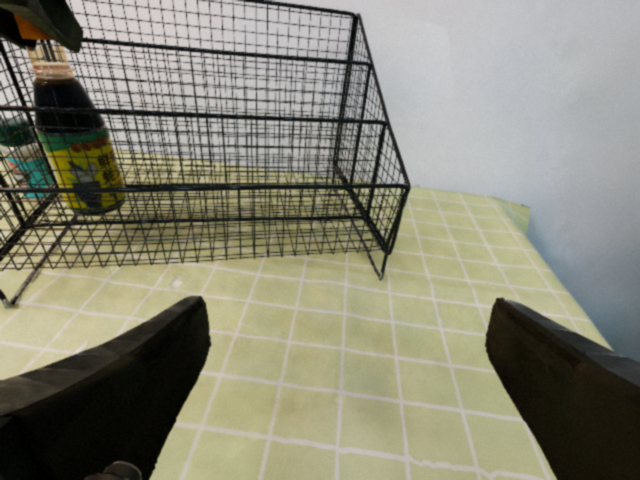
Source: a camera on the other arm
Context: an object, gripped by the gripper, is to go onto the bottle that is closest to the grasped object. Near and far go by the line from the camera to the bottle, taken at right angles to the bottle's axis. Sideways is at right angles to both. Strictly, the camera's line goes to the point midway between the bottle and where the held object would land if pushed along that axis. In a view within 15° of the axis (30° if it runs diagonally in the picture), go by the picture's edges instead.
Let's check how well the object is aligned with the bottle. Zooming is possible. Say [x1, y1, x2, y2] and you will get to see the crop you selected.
[10, 0, 110, 100]
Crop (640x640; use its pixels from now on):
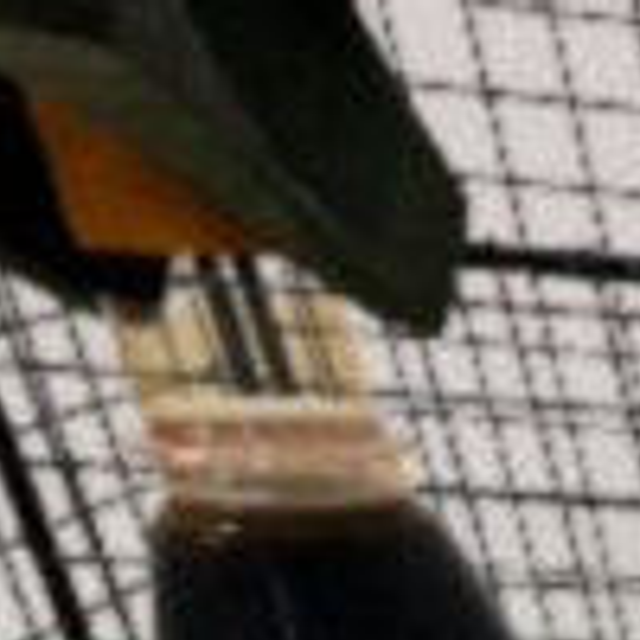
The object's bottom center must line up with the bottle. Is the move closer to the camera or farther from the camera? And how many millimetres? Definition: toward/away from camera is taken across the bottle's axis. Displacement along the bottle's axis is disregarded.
Can't tell exactly from this view: somewhere between 1.0 mm closer and 17.0 mm farther. I'd look again from closer, or from another side.
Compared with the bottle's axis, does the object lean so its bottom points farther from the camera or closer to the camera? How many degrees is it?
Closer, 3 degrees
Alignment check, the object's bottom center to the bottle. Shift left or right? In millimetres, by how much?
Left, 3.0 mm
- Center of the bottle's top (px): (263, 414)
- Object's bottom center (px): (234, 245)
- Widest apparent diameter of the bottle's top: 242 px
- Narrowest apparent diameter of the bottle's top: 37 px
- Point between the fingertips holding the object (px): (290, 256)
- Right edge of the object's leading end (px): (382, 247)
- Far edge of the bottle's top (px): (257, 396)
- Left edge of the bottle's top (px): (139, 414)
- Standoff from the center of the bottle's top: 19.9 mm
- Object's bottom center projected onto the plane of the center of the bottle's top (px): (293, 421)
